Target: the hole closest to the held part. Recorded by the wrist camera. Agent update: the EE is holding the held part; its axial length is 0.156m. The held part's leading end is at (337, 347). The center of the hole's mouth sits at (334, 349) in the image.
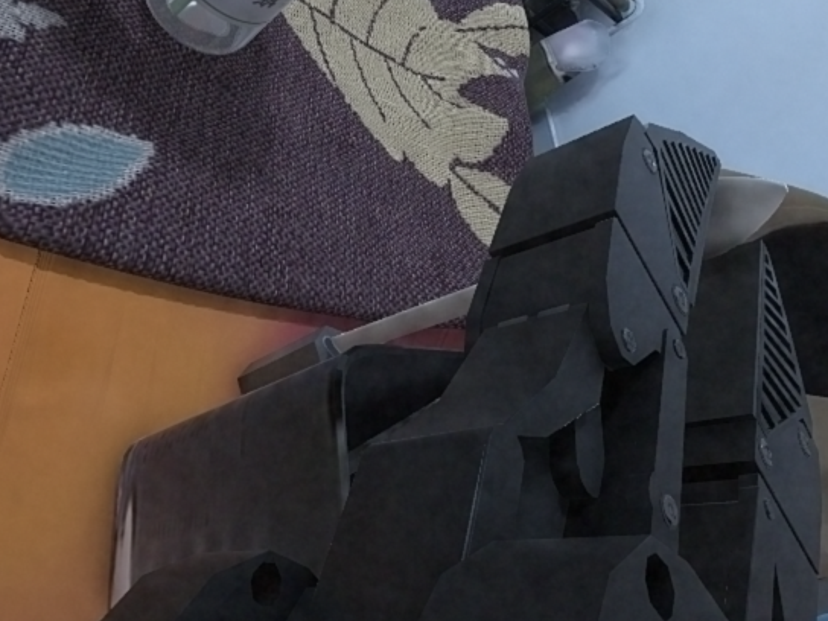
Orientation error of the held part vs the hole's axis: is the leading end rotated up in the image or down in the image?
Up
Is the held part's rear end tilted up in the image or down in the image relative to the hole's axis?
Down
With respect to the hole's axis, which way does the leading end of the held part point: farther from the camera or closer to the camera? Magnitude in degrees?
Closer, 4 degrees
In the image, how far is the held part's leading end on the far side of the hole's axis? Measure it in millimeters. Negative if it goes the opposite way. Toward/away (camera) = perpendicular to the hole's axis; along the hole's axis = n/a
-1.8
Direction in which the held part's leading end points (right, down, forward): [-0.73, 0.40, 0.55]
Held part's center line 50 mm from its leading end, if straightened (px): (432, 303)
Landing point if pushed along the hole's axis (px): (330, 350)
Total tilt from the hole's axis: 6 degrees
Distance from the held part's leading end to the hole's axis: 1.8 mm
